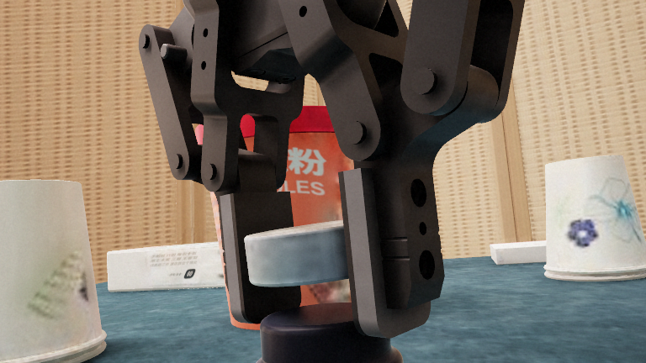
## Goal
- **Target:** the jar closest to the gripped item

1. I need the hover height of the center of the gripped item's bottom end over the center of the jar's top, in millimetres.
11 mm
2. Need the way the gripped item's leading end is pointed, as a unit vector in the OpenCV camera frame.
[0.14, 0.99, -0.05]
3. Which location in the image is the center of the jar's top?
(323, 312)
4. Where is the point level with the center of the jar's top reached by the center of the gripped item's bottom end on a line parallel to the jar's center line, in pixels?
(327, 313)
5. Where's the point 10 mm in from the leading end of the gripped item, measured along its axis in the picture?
(319, 234)
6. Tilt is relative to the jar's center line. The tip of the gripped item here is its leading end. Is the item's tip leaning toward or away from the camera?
It's leaning away from the camera.
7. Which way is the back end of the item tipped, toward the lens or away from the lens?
Toward the lens
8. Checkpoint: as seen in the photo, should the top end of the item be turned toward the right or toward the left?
right
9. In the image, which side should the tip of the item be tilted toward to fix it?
Left
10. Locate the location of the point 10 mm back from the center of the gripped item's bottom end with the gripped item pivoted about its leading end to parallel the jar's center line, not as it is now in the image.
(321, 234)
